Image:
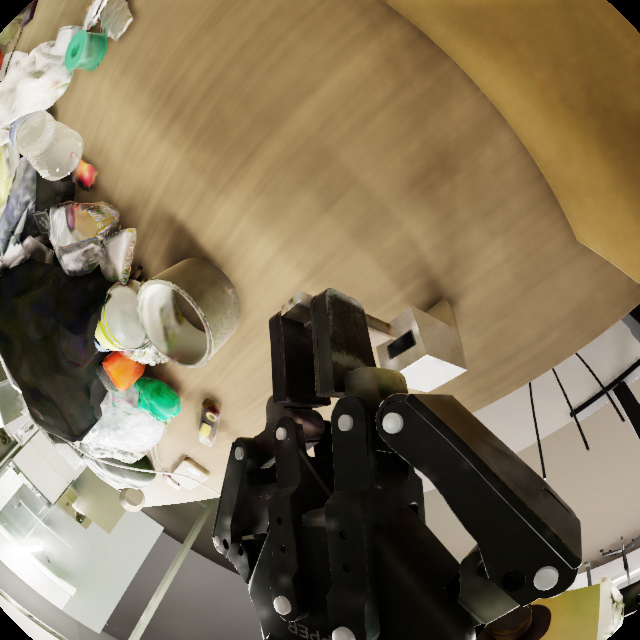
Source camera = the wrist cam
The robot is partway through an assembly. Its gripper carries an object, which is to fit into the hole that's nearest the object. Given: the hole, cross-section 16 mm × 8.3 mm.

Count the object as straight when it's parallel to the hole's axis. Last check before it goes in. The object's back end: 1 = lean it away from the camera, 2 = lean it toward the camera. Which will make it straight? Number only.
1

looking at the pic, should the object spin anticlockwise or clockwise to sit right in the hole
anticlockwise
